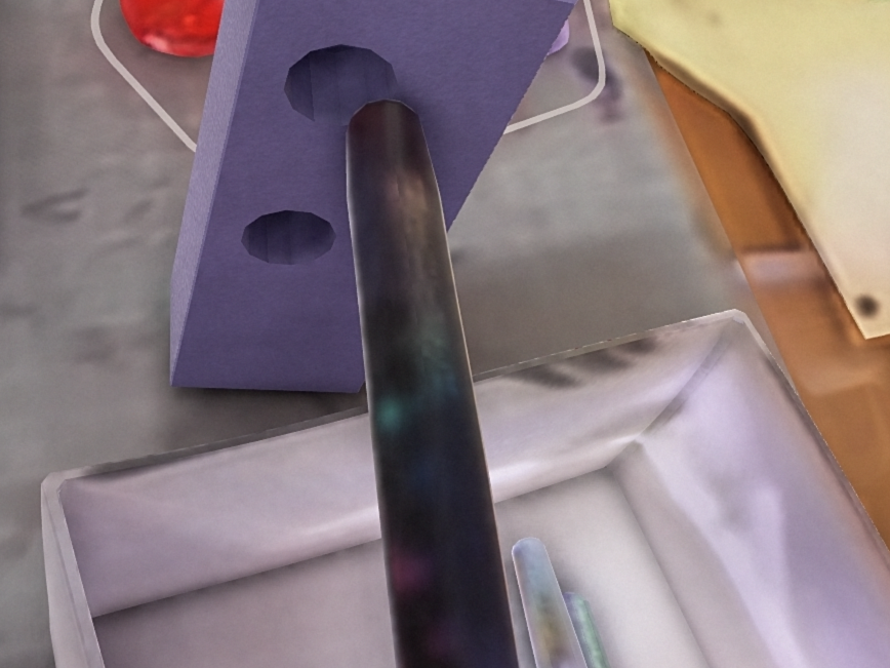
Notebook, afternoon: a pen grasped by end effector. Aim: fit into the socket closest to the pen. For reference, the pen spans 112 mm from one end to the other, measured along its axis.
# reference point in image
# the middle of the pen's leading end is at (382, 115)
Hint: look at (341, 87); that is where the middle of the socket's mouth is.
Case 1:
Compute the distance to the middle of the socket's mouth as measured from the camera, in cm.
12.8 cm
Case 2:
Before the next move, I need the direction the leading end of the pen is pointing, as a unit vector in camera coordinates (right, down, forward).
[-0.15, -0.86, 0.49]
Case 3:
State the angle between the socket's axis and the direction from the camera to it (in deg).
46
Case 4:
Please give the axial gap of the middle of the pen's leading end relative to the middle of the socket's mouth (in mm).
1.2
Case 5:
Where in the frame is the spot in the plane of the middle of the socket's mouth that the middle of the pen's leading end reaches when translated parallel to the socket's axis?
(381, 108)
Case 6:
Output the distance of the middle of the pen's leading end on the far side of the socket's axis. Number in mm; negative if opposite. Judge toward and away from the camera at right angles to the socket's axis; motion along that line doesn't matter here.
+4.5
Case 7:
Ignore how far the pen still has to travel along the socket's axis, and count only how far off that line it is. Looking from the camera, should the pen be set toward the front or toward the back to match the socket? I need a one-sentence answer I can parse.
It should be set toward the front.
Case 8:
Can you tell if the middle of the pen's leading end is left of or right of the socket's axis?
right
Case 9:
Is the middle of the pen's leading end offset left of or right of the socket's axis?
right
